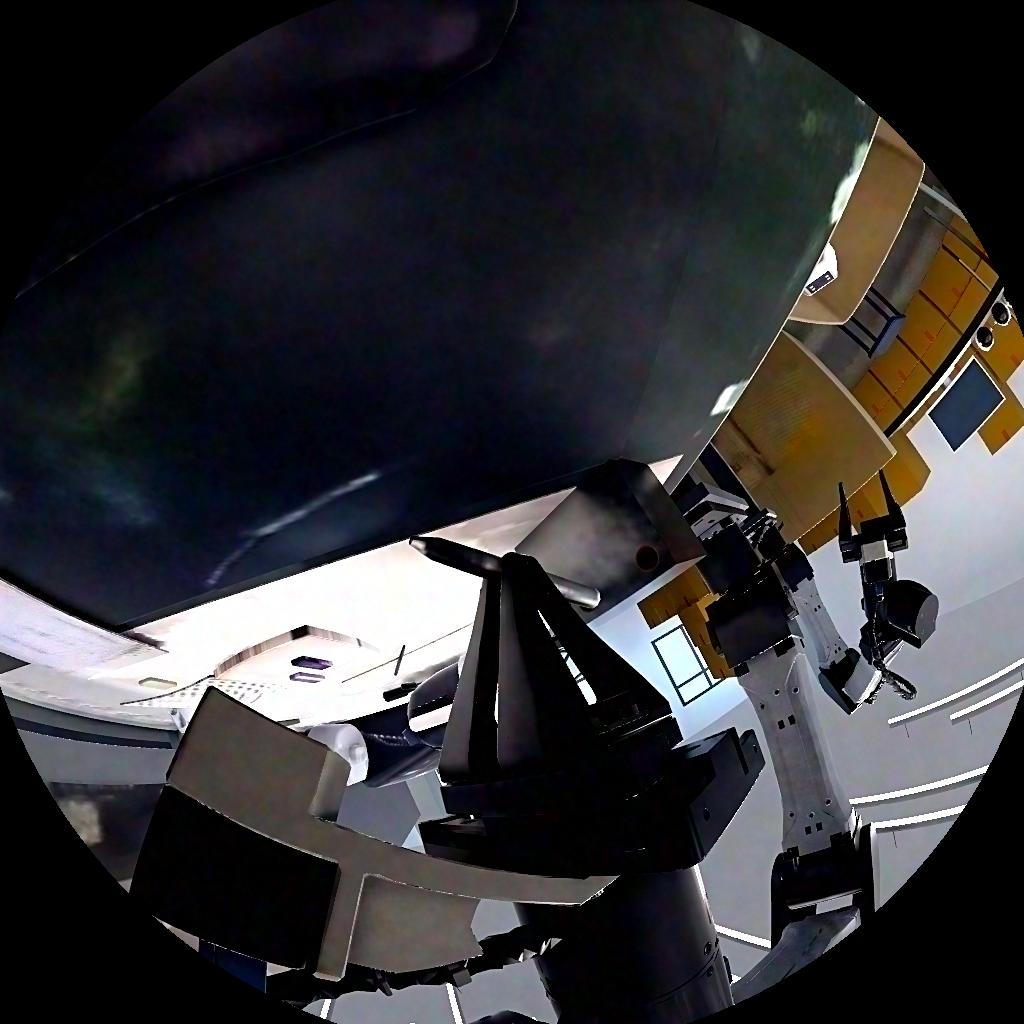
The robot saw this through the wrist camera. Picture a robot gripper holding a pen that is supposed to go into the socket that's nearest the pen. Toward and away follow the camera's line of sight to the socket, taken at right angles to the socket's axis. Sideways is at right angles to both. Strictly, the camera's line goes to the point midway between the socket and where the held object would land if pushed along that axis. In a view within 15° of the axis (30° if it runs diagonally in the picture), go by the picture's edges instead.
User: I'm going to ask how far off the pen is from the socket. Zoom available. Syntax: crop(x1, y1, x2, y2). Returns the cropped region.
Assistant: crop(550, 550, 650, 650)
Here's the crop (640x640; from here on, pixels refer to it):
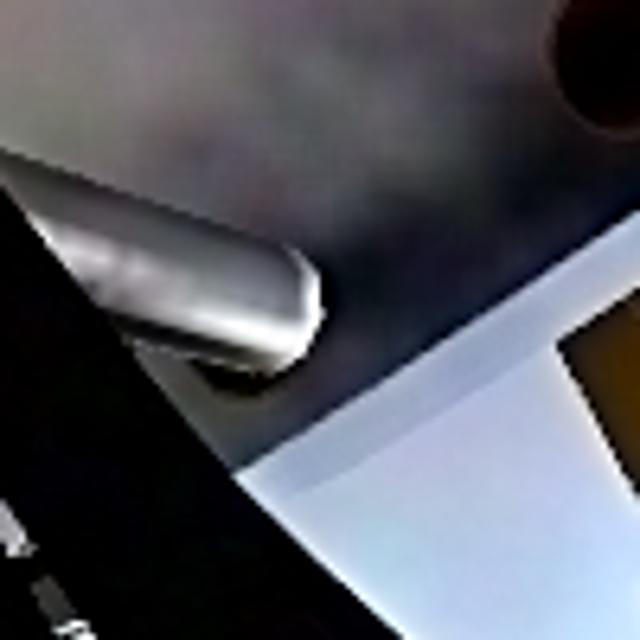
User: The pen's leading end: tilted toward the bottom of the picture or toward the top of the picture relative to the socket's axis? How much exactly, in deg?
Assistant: 20° down
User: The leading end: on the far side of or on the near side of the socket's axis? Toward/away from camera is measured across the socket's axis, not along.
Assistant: Near side
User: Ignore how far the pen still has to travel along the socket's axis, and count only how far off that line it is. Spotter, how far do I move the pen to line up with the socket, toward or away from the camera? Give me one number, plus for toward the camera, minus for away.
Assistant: -7 mm
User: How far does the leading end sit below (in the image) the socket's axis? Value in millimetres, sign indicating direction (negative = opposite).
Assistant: -1
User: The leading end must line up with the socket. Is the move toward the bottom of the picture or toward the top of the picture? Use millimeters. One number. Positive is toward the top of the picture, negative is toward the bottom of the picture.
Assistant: -1
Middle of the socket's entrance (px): (237, 327)
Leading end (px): (269, 310)
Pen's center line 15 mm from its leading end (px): (133, 269)
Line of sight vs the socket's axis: 38°
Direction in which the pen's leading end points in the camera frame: [0.76, 0.34, 0.55]
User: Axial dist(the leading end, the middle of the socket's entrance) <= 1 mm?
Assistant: No
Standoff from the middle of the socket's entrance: 5 mm
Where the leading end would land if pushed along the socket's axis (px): (311, 298)
